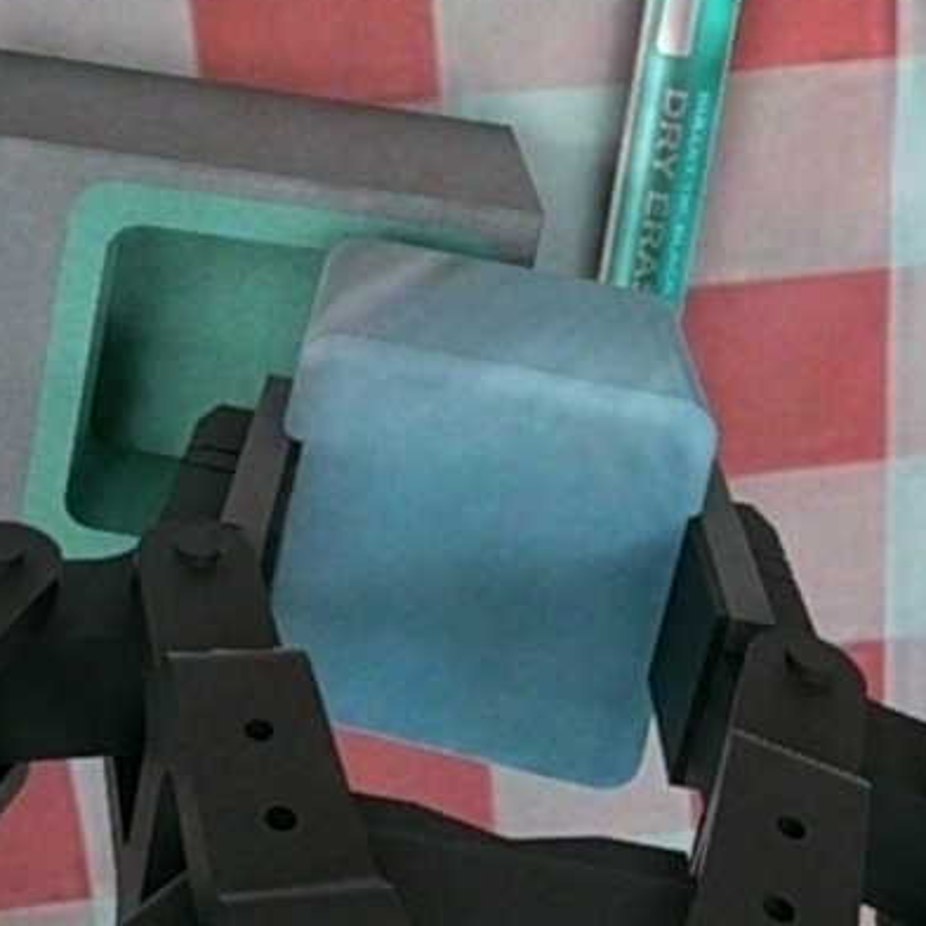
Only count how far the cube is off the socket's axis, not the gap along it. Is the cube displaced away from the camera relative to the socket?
Yes
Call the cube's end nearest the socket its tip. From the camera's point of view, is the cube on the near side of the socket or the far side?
The far side.
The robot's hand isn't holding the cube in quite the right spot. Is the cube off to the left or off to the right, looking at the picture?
It's off to the right.
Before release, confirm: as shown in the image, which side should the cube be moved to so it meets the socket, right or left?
Left
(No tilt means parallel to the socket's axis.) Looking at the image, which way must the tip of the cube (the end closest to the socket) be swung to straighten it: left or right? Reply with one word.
left
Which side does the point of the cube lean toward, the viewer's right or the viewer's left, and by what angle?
The viewer's right, 5.5°
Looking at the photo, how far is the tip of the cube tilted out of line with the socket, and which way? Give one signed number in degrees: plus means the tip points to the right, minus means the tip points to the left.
5.5°
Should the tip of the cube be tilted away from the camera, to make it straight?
No
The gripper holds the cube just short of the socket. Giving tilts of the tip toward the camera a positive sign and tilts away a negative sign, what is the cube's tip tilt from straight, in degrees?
-4.0°
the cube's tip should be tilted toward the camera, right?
yes
